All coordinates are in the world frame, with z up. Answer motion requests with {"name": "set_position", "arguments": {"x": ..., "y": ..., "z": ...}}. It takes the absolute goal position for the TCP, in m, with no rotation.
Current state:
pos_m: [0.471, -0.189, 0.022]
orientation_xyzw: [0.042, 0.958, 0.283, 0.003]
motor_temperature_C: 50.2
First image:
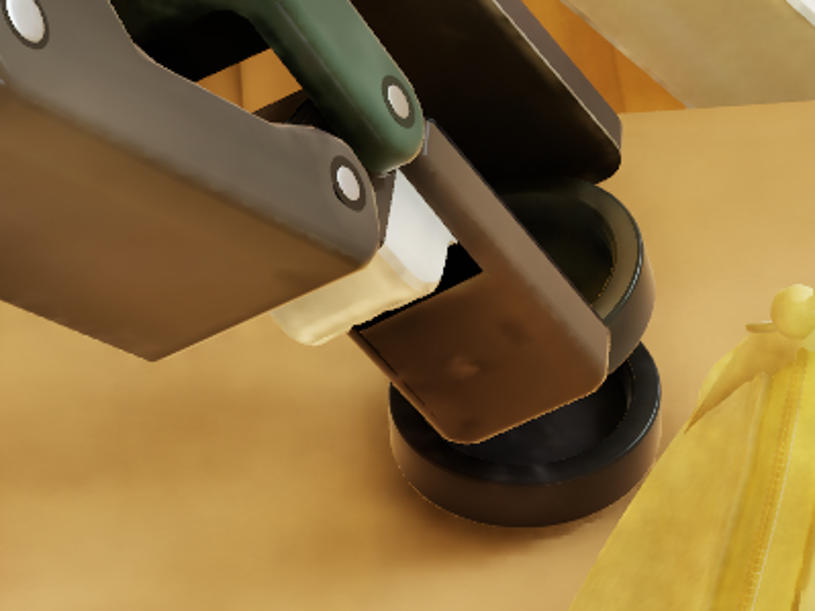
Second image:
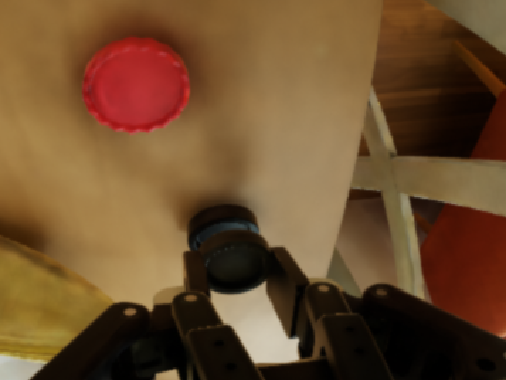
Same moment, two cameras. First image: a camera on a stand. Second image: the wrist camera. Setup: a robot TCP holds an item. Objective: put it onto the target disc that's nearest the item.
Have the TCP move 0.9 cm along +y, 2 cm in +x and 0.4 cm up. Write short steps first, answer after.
Now at [0.471, -0.189, 0.022]
Move by [0.020, 0.009, 0.004]
x: 0.471 + 0.020 = 0.491
y: -0.189 + 0.009 = -0.180
z: 0.022 + 0.004 = 0.026
Answer: {"name": "set_position", "arguments": {"x": 0.491, "y": -0.180, "z": 0.026}}
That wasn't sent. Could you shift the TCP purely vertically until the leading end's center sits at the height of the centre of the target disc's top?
{"name": "set_position", "arguments": {"x": 0.471, "y": -0.189, "z": 0.013}}
